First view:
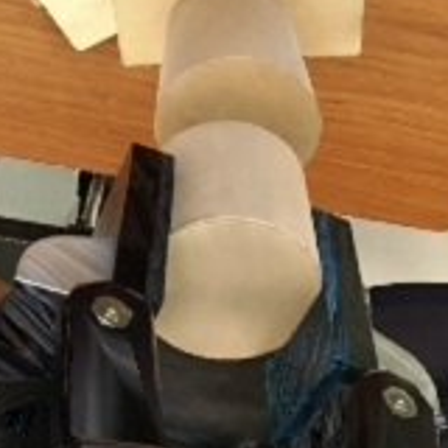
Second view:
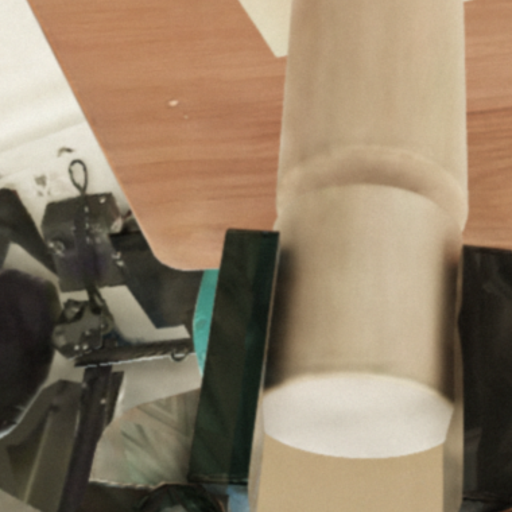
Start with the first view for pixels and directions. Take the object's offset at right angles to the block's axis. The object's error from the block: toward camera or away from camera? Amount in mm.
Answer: Away from camera, 5.8 mm.
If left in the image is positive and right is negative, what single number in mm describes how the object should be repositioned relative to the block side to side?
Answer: -1.9 mm
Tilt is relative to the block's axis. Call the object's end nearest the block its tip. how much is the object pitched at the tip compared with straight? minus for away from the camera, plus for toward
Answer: -4.9°
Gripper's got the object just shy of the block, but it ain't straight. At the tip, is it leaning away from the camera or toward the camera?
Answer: Away
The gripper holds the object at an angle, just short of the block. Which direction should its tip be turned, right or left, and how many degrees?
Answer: Right, 2.2 degrees
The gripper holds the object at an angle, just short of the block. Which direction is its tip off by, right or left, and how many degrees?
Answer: Left, 2.2 degrees
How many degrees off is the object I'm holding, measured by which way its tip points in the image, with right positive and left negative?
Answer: -2.2°
